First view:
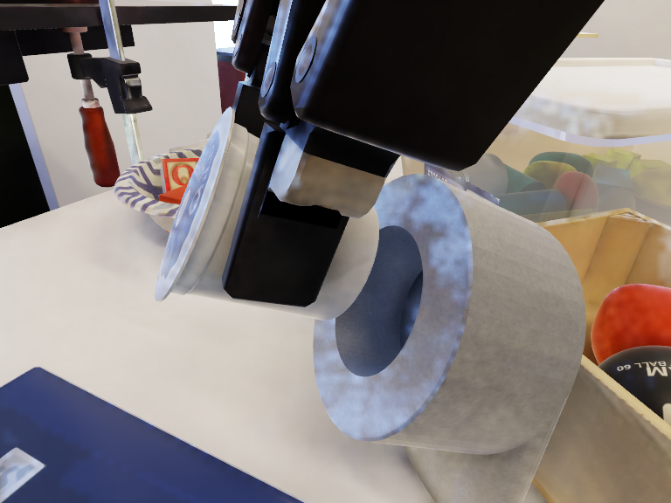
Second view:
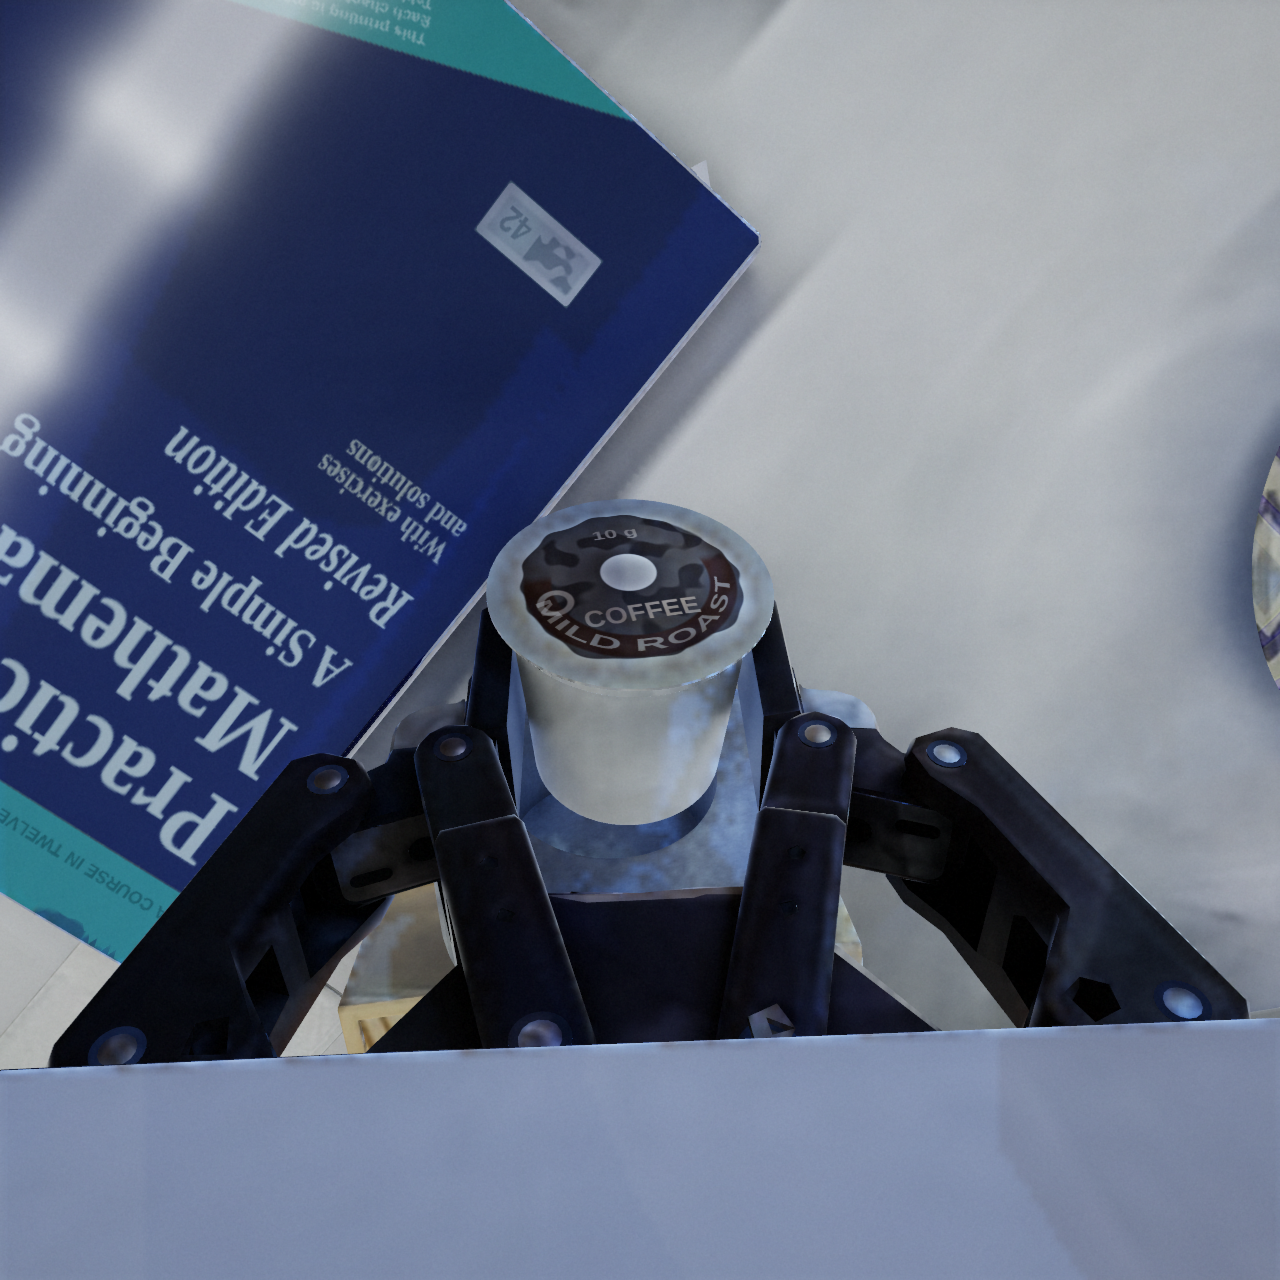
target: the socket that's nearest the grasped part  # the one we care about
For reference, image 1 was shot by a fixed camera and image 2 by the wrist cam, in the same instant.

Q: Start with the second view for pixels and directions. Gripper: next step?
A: Swing the grasped part's rear end 3° away from the camera, pivoting on its leading end. Move the grasped part 3.5 mm left and 7.8 mm away from the camera. Then slide it straight in.
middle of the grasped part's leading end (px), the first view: (342, 259)
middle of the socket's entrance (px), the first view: (373, 298)
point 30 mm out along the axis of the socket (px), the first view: (283, 273)
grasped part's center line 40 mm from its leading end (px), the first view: (211, 209)
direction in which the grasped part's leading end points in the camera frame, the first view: [0.84, 0.32, 0.44]
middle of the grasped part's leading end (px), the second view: (626, 753)
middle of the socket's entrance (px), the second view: (609, 772)
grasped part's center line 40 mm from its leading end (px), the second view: (630, 607)
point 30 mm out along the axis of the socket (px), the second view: (610, 669)
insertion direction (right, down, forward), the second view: [-0.02, 0.76, 0.65]
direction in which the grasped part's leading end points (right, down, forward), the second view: [-0.02, 0.72, 0.69]
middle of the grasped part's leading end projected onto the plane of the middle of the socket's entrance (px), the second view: (625, 799)
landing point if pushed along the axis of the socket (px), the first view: (381, 271)
